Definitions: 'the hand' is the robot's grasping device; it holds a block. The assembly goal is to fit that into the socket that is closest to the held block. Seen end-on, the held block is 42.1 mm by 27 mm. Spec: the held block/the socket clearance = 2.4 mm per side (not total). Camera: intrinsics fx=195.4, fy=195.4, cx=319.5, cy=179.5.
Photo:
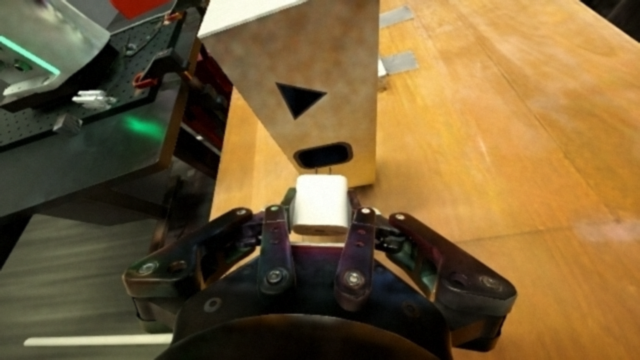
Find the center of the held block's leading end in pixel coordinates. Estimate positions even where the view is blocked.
[323, 168]

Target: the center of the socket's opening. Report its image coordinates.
[323, 157]

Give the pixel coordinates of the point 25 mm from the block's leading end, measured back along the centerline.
[321, 192]

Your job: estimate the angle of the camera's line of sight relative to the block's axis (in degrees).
54.4

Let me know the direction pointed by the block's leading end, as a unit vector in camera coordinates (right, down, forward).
[0.05, -0.85, 0.53]

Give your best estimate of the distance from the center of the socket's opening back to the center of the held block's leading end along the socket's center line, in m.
0.0158

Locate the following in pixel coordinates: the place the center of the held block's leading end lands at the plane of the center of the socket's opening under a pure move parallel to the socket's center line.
[321, 153]

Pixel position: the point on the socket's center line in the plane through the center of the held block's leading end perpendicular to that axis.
[325, 171]

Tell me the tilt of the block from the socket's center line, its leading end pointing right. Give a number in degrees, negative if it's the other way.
6.5

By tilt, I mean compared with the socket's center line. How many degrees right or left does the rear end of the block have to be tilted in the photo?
6.5° right.

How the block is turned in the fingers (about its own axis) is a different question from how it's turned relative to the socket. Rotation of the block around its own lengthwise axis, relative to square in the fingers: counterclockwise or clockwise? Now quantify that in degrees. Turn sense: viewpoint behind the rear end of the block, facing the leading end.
3.2 degrees counterclockwise

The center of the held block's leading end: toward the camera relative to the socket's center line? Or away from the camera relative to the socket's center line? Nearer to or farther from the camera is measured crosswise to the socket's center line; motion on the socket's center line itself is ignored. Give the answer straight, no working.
Toward

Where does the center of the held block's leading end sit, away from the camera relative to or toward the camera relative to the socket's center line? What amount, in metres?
0.0064 m toward

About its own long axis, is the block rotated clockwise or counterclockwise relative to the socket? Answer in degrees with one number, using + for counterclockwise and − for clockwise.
-10.1

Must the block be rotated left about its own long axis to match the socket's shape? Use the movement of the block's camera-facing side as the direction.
Yes

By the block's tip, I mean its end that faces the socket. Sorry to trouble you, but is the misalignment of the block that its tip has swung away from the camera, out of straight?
Yes
